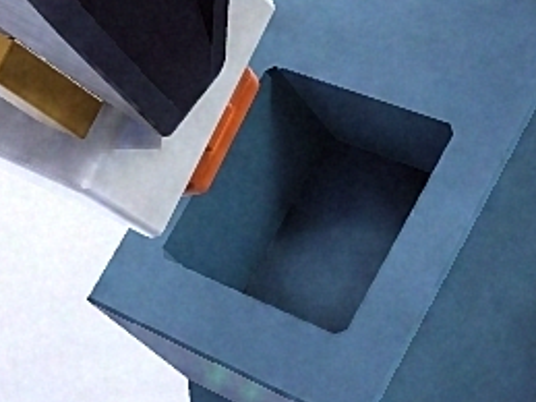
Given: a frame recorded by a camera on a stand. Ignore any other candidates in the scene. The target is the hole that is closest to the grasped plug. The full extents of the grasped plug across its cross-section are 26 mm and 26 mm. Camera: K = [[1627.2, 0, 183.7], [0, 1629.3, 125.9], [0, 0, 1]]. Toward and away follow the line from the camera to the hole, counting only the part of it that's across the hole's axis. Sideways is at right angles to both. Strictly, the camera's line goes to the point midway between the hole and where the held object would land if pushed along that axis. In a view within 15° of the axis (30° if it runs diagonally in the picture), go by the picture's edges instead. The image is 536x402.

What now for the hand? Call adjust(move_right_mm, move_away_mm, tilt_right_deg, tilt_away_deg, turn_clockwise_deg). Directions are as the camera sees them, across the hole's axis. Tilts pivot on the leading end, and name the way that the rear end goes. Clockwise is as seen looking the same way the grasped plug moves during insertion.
adjust(5.4, -4.1, 6, 3, 0)

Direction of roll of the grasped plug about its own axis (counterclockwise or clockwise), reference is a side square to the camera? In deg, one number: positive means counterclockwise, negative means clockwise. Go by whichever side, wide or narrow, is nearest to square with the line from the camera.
11.8

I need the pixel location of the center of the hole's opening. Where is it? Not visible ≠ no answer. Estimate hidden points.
[303, 192]

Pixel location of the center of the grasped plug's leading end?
[157, 109]

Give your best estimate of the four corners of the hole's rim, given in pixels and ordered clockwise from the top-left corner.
[269, 63], [457, 126], [342, 337], [157, 255]

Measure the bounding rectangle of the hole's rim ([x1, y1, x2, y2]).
[157, 63, 457, 337]

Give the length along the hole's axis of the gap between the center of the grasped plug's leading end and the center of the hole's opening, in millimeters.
22.9 mm

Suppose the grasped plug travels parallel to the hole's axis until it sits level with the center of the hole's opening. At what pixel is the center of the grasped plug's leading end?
[249, 203]
